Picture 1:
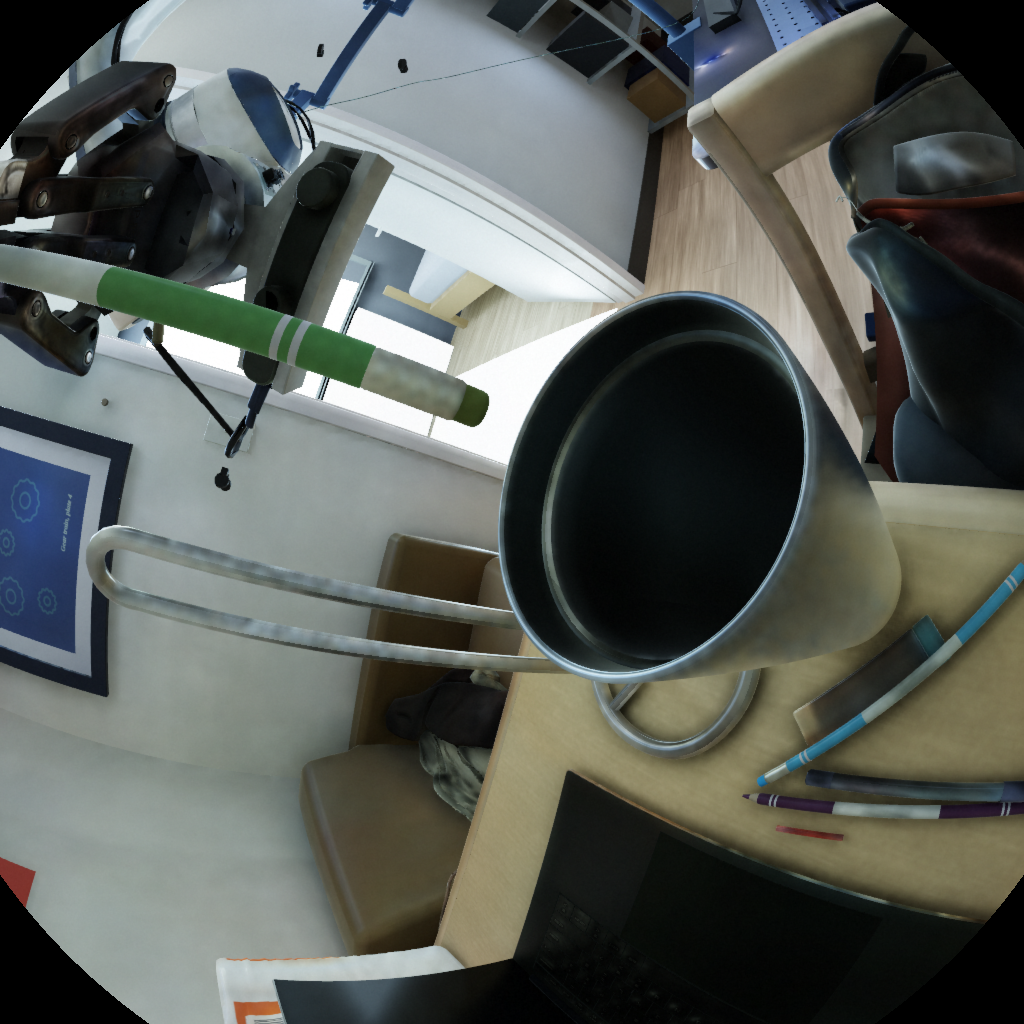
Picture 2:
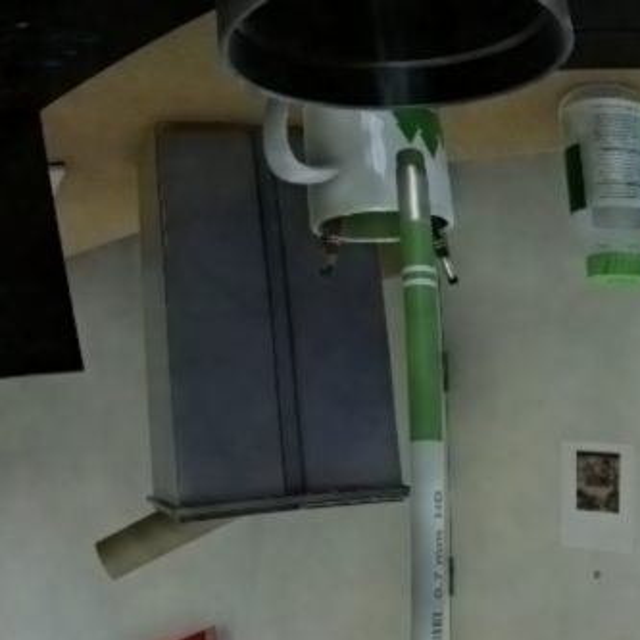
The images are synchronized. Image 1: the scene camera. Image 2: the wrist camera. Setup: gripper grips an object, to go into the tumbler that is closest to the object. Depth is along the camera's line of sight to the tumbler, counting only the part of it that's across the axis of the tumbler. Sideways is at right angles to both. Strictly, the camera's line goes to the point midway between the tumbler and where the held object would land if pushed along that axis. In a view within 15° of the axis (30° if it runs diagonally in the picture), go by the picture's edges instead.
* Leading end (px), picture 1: x=483, y=411
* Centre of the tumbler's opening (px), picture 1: x=611, y=467
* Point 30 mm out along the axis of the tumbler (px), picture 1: x=476, y=410
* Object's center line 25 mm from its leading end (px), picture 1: x=333, y=355
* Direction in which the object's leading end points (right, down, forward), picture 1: [0.87, 0.29, 0.39]
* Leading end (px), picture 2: x=409, y=152
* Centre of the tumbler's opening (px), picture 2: x=397, y=51
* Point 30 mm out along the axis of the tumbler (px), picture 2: x=410, y=162
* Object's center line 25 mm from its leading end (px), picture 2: x=417, y=249
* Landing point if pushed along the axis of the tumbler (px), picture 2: x=397, y=48
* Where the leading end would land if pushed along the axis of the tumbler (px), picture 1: x=607, y=464
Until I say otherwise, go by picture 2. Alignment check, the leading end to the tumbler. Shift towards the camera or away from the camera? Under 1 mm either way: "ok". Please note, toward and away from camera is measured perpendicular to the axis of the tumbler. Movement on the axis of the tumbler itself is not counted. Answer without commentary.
Away
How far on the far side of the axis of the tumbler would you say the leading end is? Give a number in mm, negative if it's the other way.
-1.5
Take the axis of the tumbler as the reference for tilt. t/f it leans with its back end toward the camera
true
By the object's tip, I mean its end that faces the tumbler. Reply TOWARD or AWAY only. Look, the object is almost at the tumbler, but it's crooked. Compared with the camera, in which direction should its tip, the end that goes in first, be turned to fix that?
TOWARD
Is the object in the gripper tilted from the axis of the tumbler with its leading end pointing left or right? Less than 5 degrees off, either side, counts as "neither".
neither
